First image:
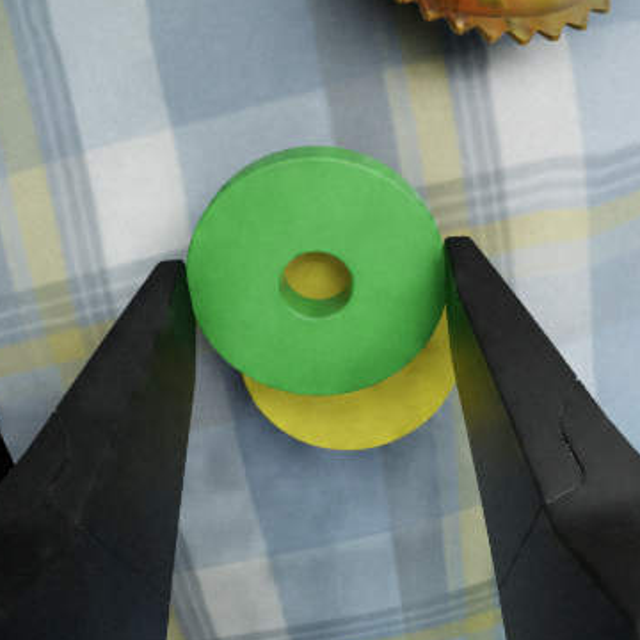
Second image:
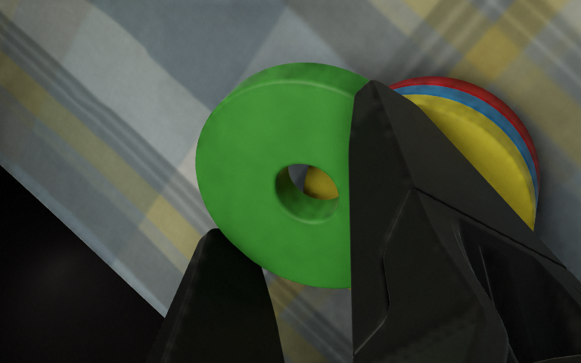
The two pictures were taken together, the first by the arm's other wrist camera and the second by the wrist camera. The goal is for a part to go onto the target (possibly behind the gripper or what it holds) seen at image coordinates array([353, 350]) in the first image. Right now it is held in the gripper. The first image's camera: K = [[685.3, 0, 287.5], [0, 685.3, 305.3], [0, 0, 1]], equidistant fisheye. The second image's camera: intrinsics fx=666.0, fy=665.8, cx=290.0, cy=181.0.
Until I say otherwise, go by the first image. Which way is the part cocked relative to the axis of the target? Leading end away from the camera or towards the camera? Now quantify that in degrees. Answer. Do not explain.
towards, 7 degrees
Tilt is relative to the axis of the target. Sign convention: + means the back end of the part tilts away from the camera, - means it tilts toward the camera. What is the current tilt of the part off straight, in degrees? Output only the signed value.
+7
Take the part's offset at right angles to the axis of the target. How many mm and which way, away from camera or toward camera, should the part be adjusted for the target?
18.7 mm away from the camera.
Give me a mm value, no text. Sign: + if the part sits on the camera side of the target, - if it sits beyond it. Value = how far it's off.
18.7
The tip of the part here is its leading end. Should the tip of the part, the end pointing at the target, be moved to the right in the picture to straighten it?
No
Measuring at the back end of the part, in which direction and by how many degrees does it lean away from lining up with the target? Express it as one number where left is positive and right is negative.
+8°
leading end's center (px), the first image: [317, 267]
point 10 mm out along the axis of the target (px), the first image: [359, 370]
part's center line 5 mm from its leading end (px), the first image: [316, 279]
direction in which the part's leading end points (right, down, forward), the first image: [0.08, -0.45, 0.89]
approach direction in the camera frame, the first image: [-0.02, -0.30, 0.95]
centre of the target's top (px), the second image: [410, 217]
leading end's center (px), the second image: [319, 171]
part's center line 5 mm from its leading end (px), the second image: [310, 185]
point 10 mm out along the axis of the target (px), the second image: [397, 239]
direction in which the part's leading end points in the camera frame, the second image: [0.34, -0.52, 0.79]
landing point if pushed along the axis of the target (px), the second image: [327, 163]
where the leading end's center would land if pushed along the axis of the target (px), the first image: [316, 261]
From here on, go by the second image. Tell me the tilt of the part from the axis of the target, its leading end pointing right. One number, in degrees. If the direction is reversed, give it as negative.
-2
